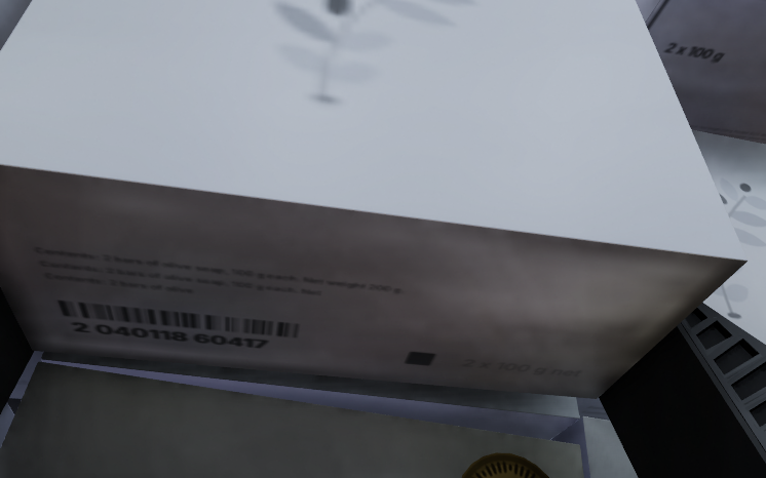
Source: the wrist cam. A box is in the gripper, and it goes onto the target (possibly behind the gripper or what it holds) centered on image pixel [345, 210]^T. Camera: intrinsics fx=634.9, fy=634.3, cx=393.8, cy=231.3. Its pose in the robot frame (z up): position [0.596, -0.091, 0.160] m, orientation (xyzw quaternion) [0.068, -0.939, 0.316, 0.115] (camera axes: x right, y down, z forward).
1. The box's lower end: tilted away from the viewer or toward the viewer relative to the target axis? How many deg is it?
toward, 1.1 degrees

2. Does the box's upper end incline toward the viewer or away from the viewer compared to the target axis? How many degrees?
away, 1.1 degrees

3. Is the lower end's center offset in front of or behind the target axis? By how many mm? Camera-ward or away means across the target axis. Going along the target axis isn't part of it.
0.0 mm

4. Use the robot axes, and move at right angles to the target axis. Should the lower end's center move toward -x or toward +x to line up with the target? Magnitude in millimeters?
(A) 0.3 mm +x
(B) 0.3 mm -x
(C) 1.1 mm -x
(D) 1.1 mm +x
C

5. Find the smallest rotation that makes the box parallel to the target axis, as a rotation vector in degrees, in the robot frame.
[-2, -3, 0]

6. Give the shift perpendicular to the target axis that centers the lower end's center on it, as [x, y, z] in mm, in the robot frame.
[-1.1, 0.2, 0.0]

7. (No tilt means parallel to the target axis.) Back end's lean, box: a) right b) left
b

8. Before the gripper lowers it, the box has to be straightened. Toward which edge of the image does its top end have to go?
Right

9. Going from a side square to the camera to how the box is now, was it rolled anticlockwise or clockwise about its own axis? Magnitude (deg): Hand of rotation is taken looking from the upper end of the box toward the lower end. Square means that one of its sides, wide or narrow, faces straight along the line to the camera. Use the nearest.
anticlockwise, 6.7 degrees

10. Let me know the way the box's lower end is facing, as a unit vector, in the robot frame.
[-0.06, 0.03, -1.00]

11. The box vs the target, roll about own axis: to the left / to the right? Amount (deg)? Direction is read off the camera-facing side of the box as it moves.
right, 0.2 degrees
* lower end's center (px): [345, 196]
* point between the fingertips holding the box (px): [340, 232]
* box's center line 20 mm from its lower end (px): [359, 130]
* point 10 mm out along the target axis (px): [355, 182]
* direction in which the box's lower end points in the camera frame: [-0.20, 0.61, 0.77]
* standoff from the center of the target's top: 4.6 mm
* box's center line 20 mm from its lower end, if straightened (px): [365, 133]
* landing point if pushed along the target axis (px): [341, 208]
